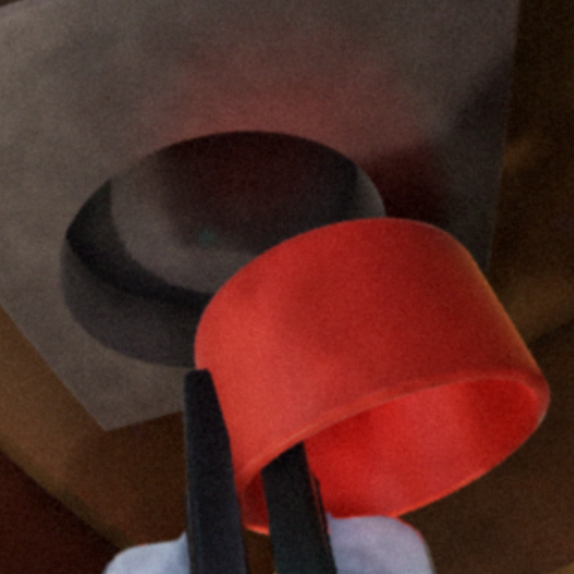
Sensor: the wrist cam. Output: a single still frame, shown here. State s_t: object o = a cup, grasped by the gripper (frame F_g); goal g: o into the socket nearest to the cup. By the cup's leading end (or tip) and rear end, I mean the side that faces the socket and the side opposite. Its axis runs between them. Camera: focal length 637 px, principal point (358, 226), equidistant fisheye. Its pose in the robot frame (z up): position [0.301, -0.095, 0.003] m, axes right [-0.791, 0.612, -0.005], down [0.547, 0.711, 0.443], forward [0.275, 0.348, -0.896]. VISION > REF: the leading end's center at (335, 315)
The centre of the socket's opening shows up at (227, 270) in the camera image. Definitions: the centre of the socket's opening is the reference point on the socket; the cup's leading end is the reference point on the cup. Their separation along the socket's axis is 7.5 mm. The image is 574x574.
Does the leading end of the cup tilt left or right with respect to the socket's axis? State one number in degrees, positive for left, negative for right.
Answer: 0

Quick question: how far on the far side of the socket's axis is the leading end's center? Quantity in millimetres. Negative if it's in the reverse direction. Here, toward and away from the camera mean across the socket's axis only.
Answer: 11.8

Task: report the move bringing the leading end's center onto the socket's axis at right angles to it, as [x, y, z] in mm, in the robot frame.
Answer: [7.7, -15.7, 8.5]

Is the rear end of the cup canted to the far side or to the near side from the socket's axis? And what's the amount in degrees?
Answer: 0 degrees

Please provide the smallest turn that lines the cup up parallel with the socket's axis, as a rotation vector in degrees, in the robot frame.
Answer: [0, 0, 0]

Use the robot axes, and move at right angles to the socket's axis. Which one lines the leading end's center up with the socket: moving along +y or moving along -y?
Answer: -y

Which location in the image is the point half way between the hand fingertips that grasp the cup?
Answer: (240, 404)

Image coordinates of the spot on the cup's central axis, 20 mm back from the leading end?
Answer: (372, 410)

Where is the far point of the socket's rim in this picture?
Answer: (264, 356)

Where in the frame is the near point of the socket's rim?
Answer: (177, 142)

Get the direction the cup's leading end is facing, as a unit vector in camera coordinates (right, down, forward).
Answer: [-0.32, -0.69, 0.65]

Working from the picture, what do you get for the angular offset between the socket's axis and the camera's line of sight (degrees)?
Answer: 49

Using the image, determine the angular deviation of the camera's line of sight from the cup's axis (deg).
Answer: 56

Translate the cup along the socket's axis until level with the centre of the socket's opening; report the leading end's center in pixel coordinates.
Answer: (323, 284)

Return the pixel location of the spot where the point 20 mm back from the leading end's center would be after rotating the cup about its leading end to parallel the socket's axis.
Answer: (373, 409)

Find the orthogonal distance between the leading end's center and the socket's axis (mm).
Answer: 19.4
